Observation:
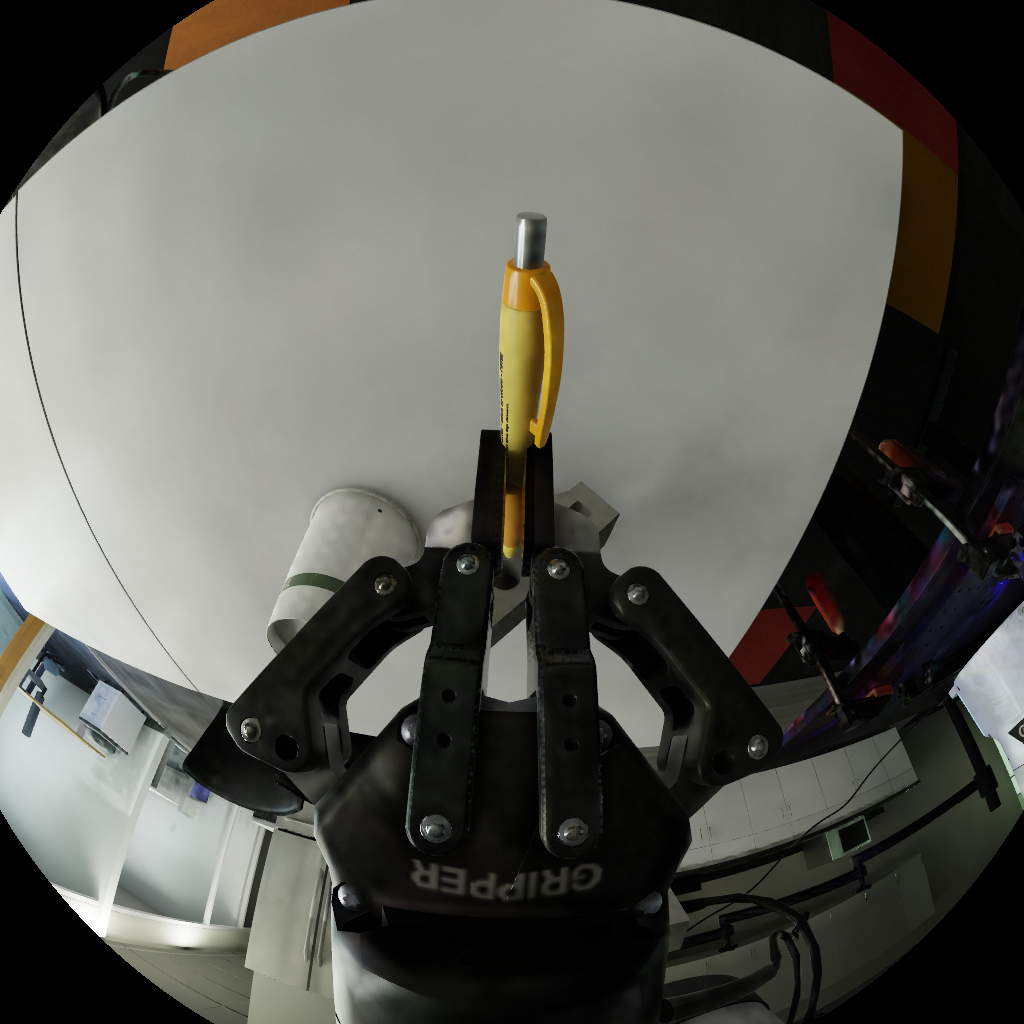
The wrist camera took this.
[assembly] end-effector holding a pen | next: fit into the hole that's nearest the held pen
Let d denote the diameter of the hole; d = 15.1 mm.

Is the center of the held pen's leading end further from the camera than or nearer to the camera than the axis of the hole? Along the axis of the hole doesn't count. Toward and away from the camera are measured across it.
further

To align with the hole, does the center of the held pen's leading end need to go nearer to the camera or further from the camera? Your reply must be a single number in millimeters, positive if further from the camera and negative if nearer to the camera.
-4.5

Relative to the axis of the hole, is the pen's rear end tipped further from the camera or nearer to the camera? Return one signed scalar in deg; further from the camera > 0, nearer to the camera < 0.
0

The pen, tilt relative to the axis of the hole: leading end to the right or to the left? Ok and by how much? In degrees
left, 1°
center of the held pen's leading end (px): (509, 554)
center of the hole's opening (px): (504, 574)
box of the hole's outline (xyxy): [488, 560, 521, 589]
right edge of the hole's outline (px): (521, 575)
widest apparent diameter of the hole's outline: 33 px
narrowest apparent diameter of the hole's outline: 30 px
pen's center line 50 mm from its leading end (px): (513, 489)
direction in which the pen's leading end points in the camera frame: [-0.03, 0.52, 0.85]
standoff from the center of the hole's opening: 13.0 mm
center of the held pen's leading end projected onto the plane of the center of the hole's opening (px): (509, 566)
